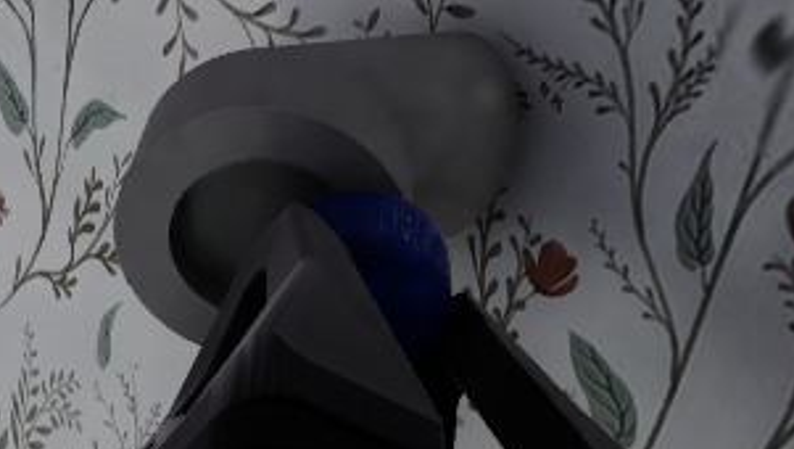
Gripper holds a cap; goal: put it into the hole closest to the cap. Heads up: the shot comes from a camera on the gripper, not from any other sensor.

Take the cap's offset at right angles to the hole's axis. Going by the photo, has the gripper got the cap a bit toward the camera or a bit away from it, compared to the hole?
A bit away from the camera, 1.5 mm.

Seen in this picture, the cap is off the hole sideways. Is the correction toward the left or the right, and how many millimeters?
Toward the left, 16.3 mm

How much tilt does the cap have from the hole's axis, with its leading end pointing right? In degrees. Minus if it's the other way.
-1.0

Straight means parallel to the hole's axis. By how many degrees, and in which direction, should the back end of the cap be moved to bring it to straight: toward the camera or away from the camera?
3.5°, toward the camera

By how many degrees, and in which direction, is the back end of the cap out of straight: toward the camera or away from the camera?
3.5°, away from the camera
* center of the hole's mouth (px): (263, 242)
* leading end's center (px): (359, 263)
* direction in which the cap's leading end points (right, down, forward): [0.00, -0.48, 0.87]
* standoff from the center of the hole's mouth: 0.0018 m
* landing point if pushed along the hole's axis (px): (359, 257)
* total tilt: 3.7°
